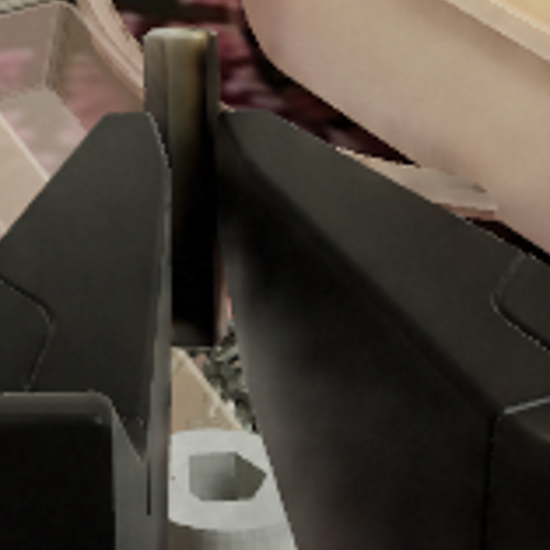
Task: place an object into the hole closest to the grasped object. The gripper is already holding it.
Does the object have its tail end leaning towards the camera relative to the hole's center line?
No

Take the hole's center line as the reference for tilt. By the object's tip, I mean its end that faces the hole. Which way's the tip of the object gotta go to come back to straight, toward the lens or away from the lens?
Away

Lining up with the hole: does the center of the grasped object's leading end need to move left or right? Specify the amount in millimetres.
Right, 2.0 mm

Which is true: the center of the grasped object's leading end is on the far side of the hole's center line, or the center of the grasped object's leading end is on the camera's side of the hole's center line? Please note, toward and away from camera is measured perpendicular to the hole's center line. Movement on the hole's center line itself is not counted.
Far side

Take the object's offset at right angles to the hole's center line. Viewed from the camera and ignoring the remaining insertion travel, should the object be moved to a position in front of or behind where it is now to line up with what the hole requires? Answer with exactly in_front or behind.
in_front

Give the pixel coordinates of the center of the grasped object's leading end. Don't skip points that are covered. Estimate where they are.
(190, 338)

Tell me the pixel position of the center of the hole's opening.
(219, 476)

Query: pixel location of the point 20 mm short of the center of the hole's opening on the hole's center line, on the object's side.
(212, 244)

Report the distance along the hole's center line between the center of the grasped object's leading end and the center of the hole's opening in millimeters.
11.2 mm

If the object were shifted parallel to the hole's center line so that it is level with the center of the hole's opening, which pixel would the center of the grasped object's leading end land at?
(194, 465)
